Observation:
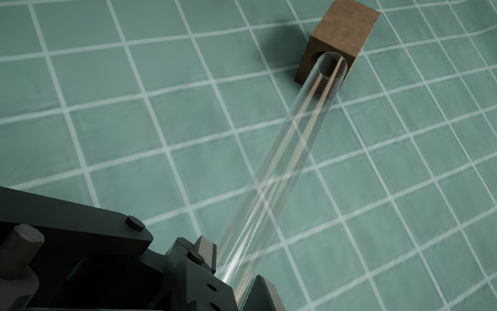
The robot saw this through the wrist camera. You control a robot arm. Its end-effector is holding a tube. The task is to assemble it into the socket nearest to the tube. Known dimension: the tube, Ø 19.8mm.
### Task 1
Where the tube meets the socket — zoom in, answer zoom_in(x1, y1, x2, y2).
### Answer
zoom_in(220, 10, 400, 190)
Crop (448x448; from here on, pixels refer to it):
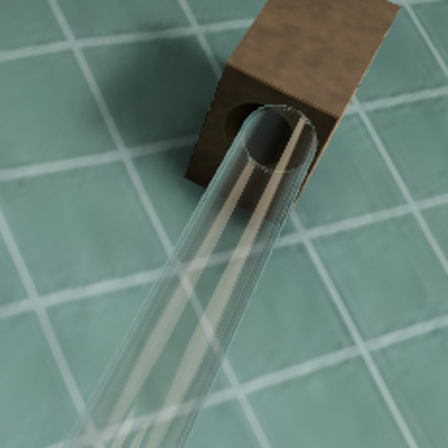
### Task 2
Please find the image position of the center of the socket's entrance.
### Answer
(259, 134)
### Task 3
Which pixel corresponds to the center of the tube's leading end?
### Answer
(278, 139)
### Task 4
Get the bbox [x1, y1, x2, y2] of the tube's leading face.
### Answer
[241, 104, 317, 173]
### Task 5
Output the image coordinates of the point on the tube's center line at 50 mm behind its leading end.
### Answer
(227, 243)
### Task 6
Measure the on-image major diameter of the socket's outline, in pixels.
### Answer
74 px
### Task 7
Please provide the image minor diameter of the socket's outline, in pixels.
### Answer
56 px
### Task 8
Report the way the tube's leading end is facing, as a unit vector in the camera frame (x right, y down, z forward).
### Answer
[0.37, -0.61, 0.70]
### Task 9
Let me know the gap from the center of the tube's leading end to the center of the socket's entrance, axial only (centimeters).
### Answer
1.44 cm
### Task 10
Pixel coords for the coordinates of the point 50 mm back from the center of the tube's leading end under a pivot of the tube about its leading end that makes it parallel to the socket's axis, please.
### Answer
(201, 271)
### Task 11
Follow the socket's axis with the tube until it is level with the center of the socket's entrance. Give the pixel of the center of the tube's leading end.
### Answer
(298, 106)
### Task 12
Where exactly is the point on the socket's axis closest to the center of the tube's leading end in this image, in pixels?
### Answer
(239, 166)
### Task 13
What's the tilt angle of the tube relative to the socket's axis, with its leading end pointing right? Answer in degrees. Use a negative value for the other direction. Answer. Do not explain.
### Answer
-2
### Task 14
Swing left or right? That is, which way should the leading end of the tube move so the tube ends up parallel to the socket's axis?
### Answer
right
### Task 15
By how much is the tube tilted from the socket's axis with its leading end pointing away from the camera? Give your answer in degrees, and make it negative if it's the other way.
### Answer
13
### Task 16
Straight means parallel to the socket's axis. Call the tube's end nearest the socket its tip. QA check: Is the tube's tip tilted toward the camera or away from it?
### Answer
The tip is tilted 13° away from the camera.
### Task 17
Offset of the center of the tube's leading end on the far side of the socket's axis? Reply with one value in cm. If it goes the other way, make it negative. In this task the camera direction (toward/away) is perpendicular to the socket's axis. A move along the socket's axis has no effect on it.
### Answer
-1.54
